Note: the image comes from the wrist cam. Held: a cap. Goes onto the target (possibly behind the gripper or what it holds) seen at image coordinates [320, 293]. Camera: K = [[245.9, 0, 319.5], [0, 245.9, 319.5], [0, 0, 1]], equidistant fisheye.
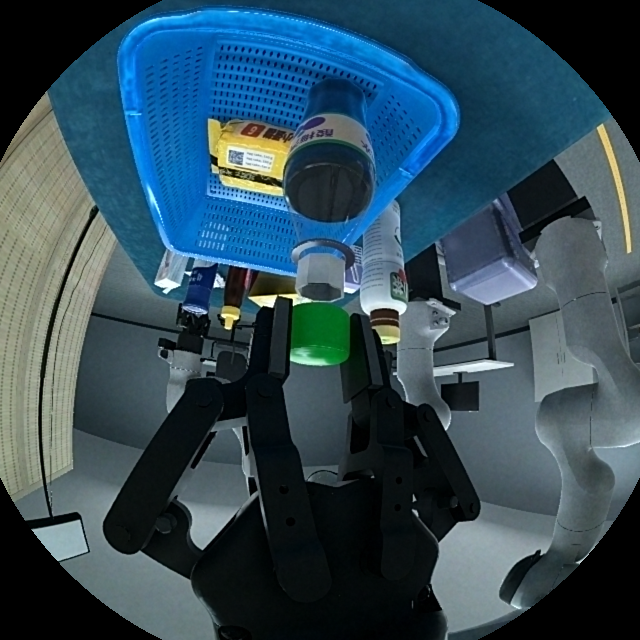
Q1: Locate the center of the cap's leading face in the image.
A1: (317,318)

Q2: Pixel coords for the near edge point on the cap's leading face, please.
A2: (318,302)

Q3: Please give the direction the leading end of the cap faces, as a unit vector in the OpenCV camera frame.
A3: [0.05, -0.90, 0.43]

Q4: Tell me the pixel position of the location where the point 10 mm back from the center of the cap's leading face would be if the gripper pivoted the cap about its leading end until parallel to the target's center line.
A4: (315,339)

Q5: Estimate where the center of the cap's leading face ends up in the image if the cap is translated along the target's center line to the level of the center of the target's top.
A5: (319,291)

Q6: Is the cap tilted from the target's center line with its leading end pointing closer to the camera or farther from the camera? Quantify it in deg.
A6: 9° farther

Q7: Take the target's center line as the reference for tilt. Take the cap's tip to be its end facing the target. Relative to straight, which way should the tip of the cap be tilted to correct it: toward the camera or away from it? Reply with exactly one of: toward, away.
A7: toward

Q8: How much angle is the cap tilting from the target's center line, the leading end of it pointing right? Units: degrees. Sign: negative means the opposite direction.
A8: -1
